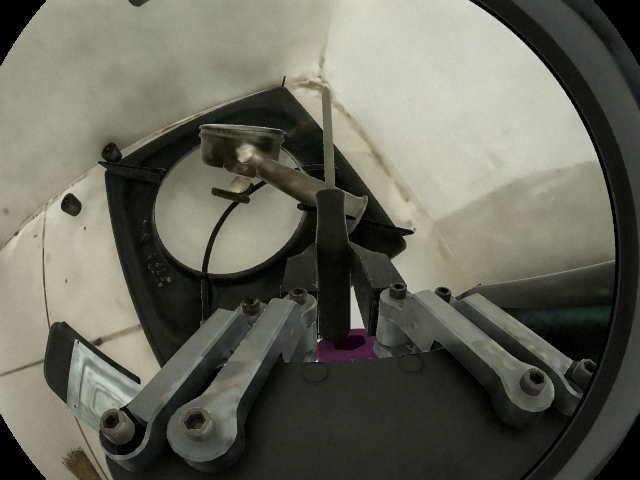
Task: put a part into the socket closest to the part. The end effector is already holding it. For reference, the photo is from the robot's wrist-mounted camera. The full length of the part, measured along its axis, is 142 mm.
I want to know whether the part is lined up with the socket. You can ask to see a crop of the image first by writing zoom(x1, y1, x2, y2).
zoom(270, 190, 440, 360)
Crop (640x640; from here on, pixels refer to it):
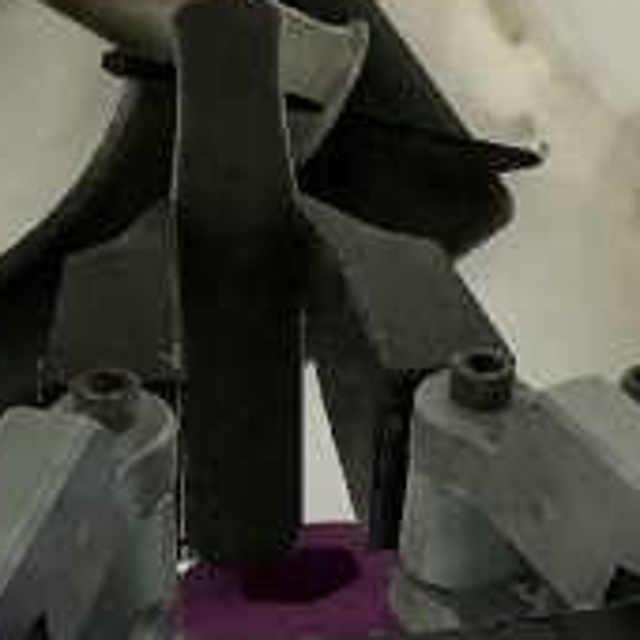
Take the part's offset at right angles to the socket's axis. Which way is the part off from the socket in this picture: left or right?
left
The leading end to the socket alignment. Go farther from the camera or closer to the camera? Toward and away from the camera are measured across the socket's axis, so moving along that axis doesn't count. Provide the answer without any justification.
Closer
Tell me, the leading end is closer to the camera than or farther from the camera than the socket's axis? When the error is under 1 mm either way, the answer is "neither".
Farther
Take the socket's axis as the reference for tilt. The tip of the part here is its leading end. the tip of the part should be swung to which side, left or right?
right
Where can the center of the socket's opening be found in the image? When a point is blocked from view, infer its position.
(298, 574)
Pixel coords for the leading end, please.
(241, 555)
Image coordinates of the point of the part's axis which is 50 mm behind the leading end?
(234, 221)
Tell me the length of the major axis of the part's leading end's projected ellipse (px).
110 px
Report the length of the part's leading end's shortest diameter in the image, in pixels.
46 px
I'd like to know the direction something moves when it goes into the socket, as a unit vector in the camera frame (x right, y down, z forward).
[0.17, 0.98, 0.04]
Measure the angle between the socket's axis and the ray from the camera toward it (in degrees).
63°
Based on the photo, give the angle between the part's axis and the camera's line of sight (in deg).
64°
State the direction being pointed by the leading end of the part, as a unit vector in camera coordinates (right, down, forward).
[0.03, 1.00, 0.06]
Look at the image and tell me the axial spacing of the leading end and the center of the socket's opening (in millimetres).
2.9 mm
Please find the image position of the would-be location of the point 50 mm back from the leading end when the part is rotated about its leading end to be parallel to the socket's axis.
(184, 225)
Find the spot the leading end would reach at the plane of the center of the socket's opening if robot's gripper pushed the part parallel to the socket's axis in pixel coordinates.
(244, 572)
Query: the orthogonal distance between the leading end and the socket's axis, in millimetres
8.6 mm
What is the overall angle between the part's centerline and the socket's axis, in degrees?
8°
